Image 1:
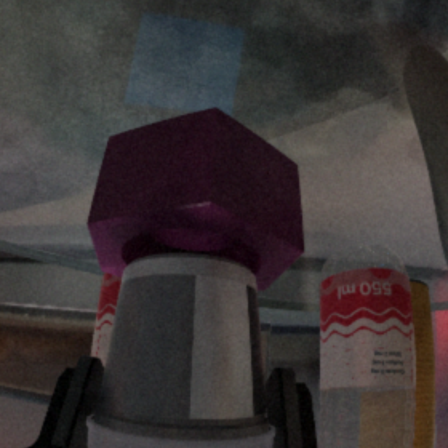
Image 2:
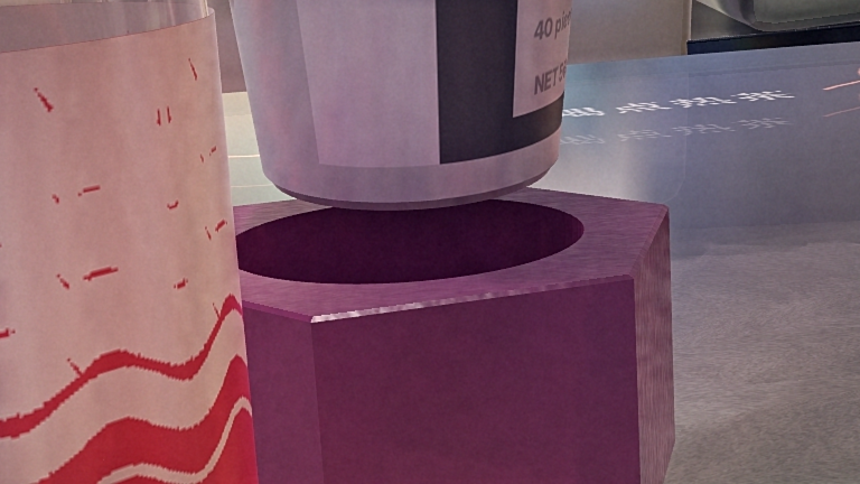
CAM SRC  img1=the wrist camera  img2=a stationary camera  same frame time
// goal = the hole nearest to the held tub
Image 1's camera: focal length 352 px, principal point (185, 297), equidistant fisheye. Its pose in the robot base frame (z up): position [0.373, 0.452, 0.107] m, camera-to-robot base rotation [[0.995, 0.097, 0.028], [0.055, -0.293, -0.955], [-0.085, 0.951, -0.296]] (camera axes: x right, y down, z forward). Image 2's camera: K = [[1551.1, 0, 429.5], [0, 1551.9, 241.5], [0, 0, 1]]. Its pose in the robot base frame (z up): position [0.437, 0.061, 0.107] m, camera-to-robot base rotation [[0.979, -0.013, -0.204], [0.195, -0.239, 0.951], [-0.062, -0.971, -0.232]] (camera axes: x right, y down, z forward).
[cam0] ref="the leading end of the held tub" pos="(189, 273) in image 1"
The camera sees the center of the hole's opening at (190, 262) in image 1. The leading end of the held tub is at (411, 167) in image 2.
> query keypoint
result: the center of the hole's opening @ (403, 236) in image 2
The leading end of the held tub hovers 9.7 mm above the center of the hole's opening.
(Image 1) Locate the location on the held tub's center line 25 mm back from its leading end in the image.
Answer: (186, 337)

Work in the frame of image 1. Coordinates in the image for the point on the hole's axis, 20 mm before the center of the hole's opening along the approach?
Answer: (187, 306)

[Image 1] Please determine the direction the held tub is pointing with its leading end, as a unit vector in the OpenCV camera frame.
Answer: [0.06, -0.98, 0.21]

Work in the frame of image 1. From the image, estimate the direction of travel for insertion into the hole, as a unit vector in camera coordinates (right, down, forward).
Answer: [0.08, -0.95, 0.30]

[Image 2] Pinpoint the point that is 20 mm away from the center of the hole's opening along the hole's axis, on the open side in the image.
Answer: (395, 119)

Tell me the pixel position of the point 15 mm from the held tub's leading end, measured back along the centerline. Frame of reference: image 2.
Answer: (406, 83)

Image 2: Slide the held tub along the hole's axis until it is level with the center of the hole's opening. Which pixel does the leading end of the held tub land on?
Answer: (414, 220)

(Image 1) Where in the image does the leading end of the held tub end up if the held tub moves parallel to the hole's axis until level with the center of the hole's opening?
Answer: (191, 251)

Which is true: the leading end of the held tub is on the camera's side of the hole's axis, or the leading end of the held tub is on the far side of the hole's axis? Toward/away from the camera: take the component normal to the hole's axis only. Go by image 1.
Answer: Camera's side

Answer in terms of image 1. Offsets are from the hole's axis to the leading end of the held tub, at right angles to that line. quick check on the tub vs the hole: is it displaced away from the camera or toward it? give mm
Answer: toward the camera, 11.6 mm

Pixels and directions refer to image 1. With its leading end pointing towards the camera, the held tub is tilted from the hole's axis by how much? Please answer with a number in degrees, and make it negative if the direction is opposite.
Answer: 5

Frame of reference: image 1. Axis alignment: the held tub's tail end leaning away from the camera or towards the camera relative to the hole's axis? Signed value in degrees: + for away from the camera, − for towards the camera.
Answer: 5

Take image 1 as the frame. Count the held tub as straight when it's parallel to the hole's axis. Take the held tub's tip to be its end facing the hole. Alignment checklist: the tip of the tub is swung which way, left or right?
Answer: left

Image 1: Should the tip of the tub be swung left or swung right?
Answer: It should be swung right.

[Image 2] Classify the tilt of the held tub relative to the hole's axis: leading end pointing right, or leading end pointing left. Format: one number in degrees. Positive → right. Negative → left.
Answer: -1
